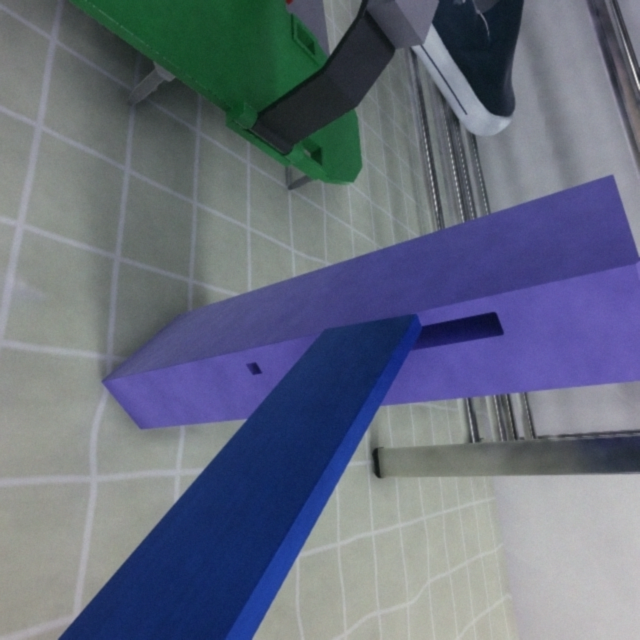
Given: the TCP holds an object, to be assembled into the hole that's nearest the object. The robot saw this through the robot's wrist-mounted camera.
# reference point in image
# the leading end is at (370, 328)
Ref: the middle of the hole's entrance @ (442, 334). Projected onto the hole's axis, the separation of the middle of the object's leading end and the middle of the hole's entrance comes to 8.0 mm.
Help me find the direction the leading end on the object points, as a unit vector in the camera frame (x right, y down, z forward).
[0.45, -0.50, 0.74]
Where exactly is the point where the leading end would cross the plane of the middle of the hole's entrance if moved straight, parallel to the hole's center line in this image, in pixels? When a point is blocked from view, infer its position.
(380, 309)
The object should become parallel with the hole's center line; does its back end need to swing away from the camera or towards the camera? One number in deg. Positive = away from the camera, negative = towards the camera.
1
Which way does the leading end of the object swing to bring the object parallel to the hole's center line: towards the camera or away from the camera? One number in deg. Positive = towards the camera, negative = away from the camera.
1
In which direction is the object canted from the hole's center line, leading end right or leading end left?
Right
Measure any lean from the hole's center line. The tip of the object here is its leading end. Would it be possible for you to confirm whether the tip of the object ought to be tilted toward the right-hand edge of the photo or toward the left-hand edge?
It ought to be tilted toward the left-hand edge.
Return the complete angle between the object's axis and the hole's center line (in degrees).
5
